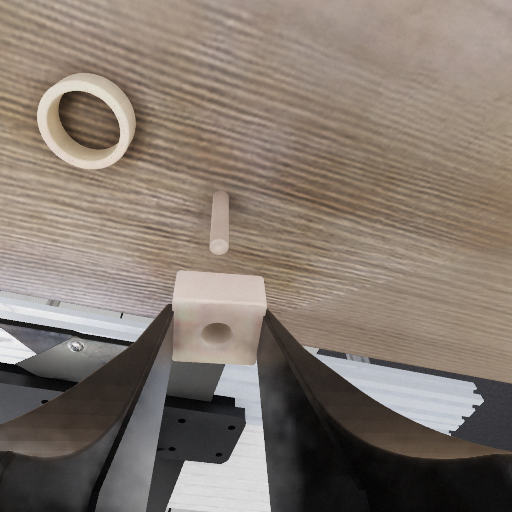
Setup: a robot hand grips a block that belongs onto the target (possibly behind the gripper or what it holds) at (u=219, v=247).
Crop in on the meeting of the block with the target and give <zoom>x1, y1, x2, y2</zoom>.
<zoom>150, 180, 350, 380</zoom>
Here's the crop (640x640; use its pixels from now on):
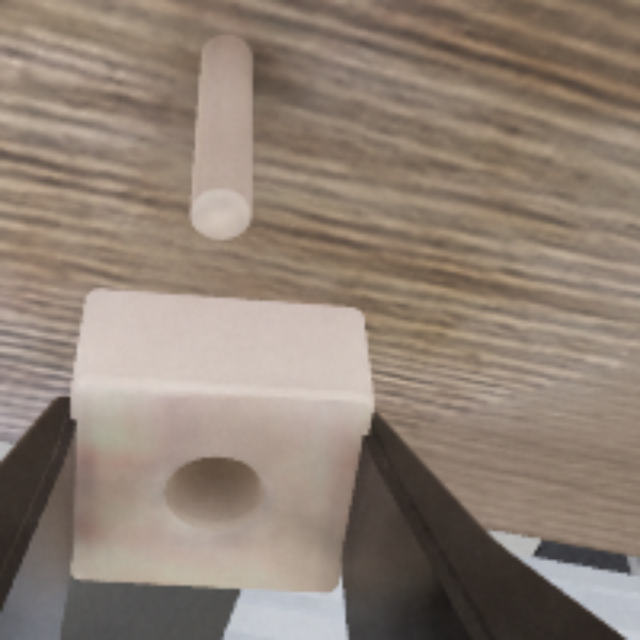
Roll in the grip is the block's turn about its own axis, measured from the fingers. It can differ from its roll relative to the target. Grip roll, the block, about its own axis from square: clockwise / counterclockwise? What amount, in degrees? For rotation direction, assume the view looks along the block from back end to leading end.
0.6 degrees clockwise
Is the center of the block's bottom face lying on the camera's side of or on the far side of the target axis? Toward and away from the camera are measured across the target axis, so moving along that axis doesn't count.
Camera's side
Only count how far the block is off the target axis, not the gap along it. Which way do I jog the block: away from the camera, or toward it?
away
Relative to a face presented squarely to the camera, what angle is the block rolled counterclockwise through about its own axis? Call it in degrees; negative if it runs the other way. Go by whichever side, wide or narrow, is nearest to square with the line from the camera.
-3.5
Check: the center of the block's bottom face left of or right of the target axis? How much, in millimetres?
0.4 mm right
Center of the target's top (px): [220, 215]
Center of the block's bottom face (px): [216, 398]
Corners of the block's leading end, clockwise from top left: [86, 286], [365, 307], [331, 497], [78, 482]
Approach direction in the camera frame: [-0.05, -0.57, 0.82]
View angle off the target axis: 33.6 degrees
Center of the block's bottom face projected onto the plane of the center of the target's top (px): [224, 193]
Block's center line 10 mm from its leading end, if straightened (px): [214, 460]
